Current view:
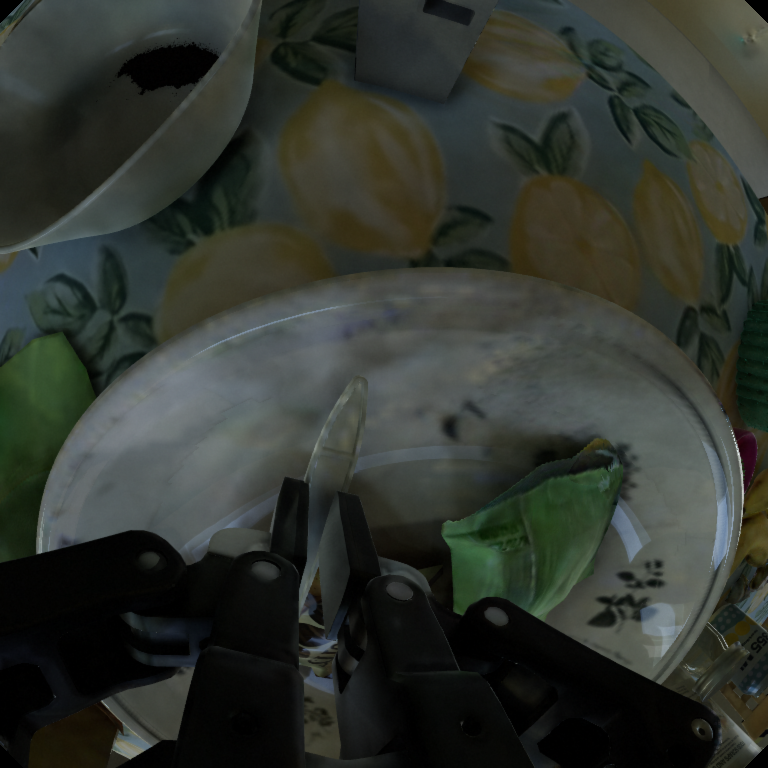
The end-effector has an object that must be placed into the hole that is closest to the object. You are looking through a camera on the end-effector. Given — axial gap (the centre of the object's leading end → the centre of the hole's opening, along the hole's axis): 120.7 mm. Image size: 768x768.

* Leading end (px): x=362, y=376
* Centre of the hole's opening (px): x=448, y=11
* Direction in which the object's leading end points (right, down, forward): [0.33, -0.94, -0.12]
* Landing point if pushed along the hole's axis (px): x=461, y=22
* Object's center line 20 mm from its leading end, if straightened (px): x=343, y=448

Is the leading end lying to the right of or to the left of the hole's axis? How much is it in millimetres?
5 mm right

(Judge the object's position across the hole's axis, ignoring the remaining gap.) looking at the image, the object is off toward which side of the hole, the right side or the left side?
the right side

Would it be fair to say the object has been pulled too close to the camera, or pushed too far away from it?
pushed

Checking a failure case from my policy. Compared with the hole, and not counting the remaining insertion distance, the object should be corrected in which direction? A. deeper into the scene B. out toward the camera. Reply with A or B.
B

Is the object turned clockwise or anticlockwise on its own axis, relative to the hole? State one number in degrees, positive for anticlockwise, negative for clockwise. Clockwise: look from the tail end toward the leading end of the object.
-10

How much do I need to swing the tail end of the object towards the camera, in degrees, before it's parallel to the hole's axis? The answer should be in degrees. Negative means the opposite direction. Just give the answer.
-1

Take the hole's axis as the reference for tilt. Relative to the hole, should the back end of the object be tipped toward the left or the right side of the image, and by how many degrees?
Toward the right side, 5 degrees
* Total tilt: 5°
